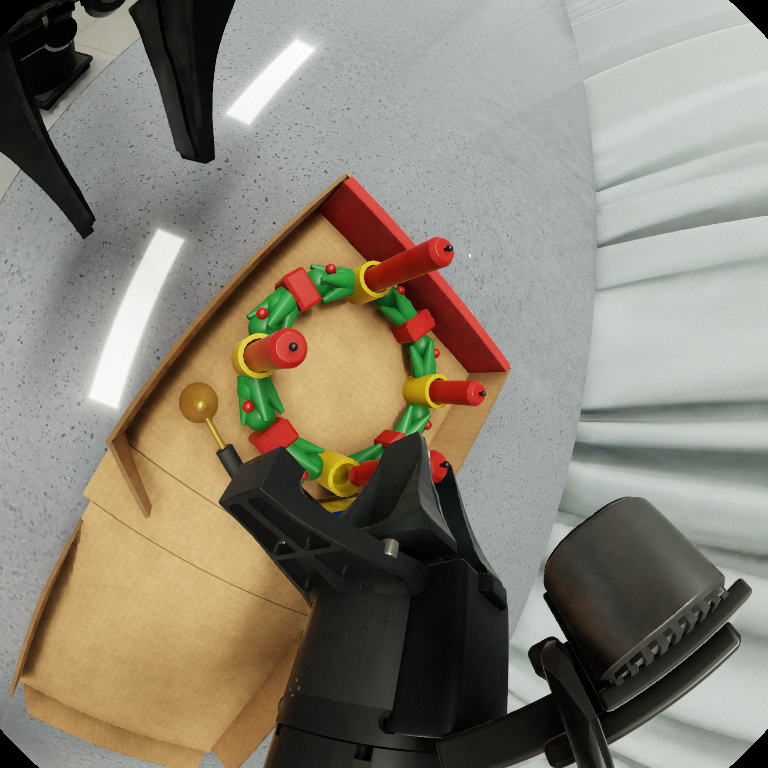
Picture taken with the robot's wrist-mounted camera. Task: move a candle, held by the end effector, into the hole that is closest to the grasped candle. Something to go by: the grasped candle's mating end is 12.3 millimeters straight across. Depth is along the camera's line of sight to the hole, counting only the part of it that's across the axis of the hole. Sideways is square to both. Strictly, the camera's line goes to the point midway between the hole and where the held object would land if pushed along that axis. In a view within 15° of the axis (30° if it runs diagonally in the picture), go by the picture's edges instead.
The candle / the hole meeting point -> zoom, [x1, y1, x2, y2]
[310, 420, 410, 520]
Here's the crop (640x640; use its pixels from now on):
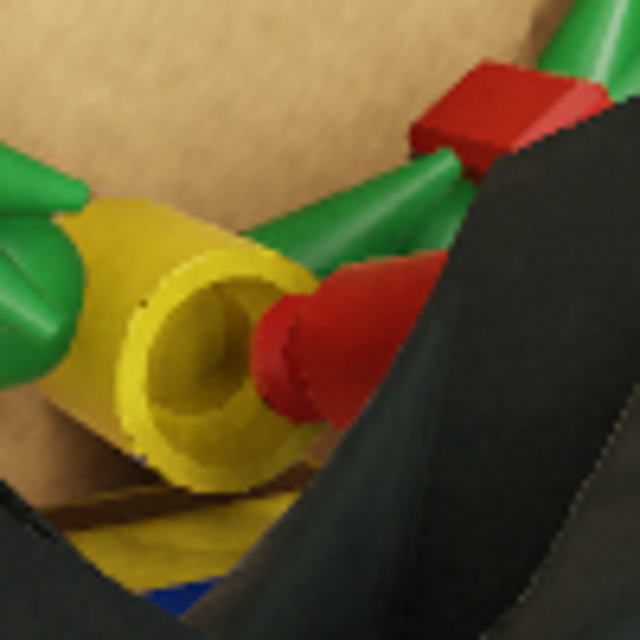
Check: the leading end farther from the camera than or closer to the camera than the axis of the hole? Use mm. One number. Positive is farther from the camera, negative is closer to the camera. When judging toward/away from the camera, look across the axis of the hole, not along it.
1.7
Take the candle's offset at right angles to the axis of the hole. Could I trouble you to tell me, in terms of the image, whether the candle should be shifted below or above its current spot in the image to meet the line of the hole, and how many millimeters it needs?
Below, 3.5 mm
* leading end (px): (291, 359)
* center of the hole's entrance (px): (234, 372)
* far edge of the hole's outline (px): (309, 410)
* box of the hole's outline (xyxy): [144, 277, 321, 465]
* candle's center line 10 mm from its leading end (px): (365, 351)
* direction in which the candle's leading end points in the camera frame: [-0.72, 0.26, 0.65]
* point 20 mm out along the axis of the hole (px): (338, 427)
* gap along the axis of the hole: 5.3 mm
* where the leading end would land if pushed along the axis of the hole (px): (265, 346)
